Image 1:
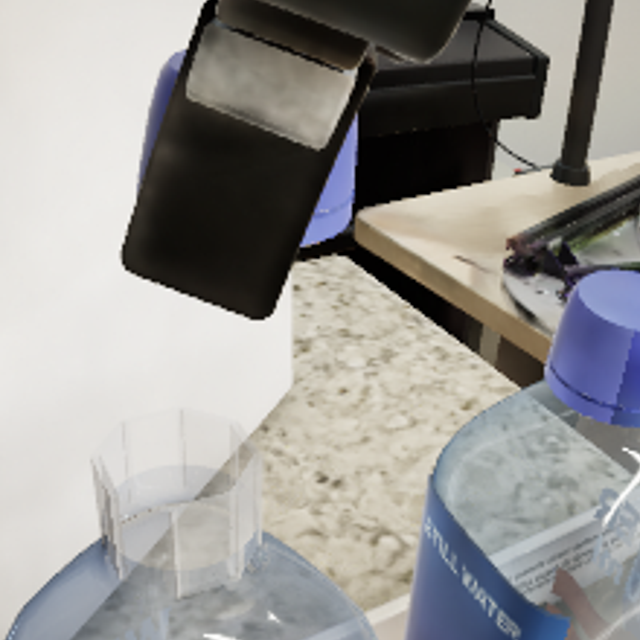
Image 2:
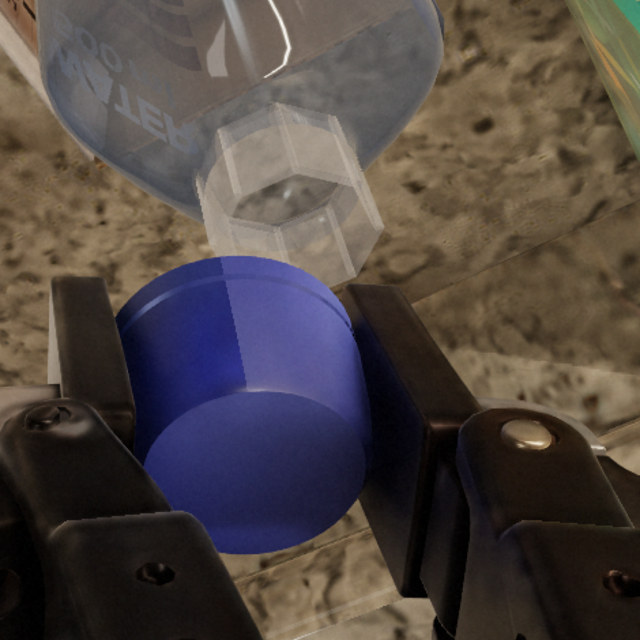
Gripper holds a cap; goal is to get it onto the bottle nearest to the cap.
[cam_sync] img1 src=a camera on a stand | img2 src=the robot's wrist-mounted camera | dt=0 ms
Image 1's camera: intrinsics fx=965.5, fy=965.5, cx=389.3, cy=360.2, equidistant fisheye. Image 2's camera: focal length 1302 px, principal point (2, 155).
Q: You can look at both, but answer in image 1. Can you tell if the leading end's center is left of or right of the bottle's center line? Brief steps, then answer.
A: Leading end at (243, 208), bottle at (176, 456)
Gap along the axis ≈ 33.9 mm
Pushed straight on, it lands at (241, 399)
Its miss has a component of 65.6 px right
Scale that way ≈ 6.32 px/mm
Offset = 65.6 / 6.32 = 10.4 mm
Final answer: Right

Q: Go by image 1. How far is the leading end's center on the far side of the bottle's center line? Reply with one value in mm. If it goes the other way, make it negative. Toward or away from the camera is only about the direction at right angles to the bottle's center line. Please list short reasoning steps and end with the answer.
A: Image 1: leading end at (243, 208), bottle at (176, 456)
Image 2: leading end at (226, 353), bottle at (296, 235)
Let g be the gap along the axis, d the offset away from image 1's camera, and s the offset to the right in image 1
s ≈ 10.4 mm
In image 1 it looks 35.6 mm out along the axis: 0.79 g + 0.61 d - 0.03 s = 35.6
In image 2 it looks -12.5 mm across the axis (right is positive): -0.98 d + 0.19 s = -12.5
Solving: g = 34.1 mm, d = 14.8 mm
Final answer: 14.8

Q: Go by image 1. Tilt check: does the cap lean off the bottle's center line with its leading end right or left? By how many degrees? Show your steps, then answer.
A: Leading end at (243, 208)
10 mm back along its center line: (249, 144)
If it were straight, that would be at (244, 143)
The difference has a component of 5.1 px right
At about 7.0 px/mm, that's 5.1 / 7.0 = 0.7 mm
Its back end leans asin(0.7 / 10) = 4° that way, so its leading end points left
Final answer: Left, 4°

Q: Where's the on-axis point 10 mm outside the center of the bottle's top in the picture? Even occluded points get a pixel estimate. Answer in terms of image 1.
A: (174, 401)

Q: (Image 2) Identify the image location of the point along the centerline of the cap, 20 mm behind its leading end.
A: (250, 466)

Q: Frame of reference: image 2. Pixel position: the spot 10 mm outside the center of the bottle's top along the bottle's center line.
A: (309, 278)

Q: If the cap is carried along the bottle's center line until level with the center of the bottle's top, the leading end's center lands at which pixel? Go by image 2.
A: (194, 193)

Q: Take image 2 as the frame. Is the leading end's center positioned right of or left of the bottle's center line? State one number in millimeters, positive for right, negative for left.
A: -13.1

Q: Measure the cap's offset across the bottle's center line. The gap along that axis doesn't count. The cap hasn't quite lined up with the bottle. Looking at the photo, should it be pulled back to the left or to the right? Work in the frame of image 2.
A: It should be pulled back to the right.
